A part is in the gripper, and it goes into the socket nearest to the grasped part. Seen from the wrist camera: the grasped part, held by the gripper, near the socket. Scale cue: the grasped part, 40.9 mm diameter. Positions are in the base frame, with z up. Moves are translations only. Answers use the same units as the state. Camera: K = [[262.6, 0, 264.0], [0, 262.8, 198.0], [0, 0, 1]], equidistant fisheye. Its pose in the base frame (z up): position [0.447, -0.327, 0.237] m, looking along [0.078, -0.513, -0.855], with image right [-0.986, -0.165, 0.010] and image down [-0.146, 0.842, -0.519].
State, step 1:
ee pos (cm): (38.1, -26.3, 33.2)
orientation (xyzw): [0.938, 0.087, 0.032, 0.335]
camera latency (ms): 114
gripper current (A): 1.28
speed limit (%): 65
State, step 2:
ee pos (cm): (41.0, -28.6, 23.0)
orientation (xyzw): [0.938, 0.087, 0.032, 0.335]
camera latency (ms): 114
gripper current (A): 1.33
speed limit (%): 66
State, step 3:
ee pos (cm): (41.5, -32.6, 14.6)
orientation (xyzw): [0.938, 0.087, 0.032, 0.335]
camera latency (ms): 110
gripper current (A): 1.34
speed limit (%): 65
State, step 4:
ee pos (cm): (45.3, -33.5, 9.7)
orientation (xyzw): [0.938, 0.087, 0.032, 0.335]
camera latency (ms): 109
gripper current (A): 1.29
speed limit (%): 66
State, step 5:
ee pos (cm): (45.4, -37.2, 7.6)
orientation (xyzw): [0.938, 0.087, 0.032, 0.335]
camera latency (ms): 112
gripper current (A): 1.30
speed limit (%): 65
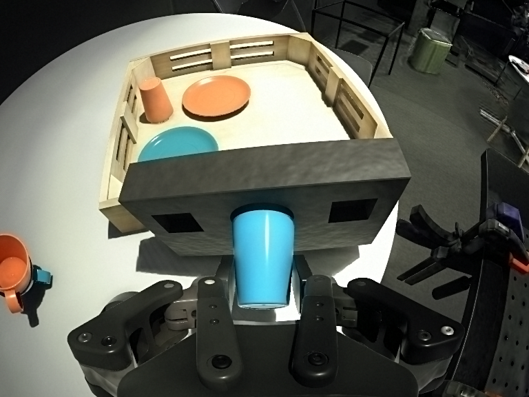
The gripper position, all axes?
(45.4, -37.2, 7.6)
